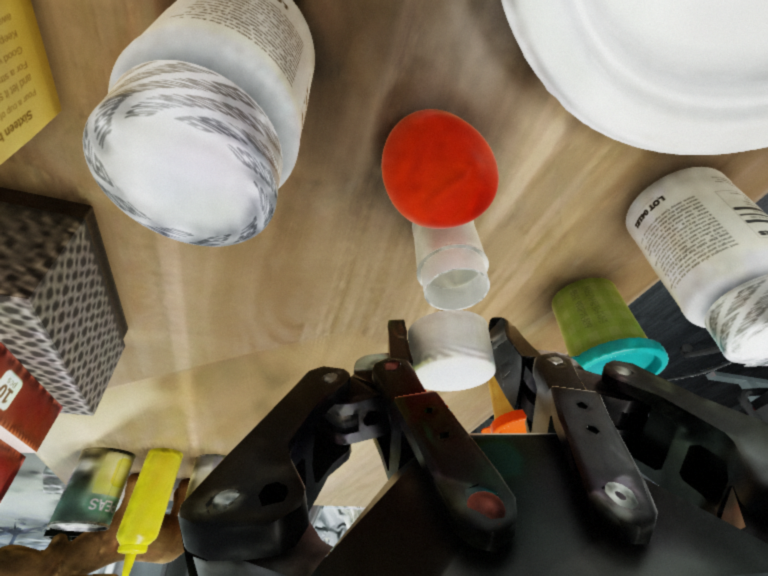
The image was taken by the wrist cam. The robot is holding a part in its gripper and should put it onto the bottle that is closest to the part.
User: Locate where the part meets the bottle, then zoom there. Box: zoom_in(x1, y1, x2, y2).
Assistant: zoom_in(340, 220, 510, 390)
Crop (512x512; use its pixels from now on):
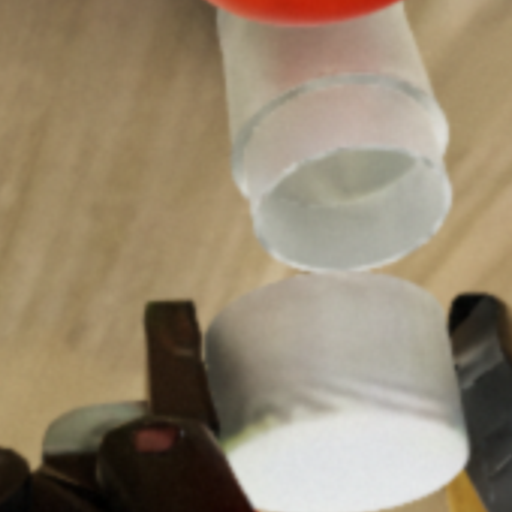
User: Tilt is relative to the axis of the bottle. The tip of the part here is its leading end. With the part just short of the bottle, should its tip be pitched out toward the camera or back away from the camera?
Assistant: Back away from the camera
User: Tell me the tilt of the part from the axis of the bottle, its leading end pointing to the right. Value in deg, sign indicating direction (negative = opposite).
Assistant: 1
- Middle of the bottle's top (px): [351, 214]
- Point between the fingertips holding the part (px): [313, 352]
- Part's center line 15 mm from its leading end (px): [337, 436]
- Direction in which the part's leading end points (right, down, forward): [-0.03, -0.81, 0.59]
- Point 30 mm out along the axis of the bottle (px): [386, 386]
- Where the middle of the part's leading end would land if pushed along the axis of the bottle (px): [303, 216]
